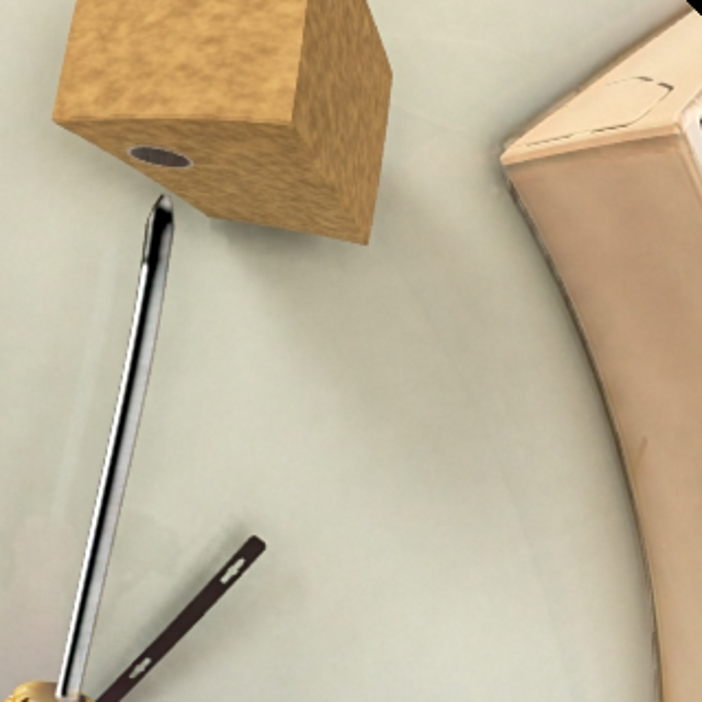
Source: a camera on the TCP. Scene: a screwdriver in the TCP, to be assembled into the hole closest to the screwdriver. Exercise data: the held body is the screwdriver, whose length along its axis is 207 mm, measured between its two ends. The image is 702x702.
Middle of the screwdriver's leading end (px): (165, 195)
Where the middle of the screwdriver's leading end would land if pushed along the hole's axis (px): (172, 159)
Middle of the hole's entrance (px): (160, 157)
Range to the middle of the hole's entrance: 11.8 cm
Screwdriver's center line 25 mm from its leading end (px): (141, 325)
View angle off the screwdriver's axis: 70 deg

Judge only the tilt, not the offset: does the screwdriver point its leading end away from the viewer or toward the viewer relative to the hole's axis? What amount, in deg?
7 deg away

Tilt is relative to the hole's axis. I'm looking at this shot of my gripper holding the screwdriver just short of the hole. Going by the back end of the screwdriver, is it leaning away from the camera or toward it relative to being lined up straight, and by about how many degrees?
Toward the camera, 7°

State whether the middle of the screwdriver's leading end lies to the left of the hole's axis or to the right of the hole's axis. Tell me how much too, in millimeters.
2.1 mm right

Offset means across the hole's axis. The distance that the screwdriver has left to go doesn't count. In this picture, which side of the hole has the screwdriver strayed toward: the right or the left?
It has strayed toward the right.
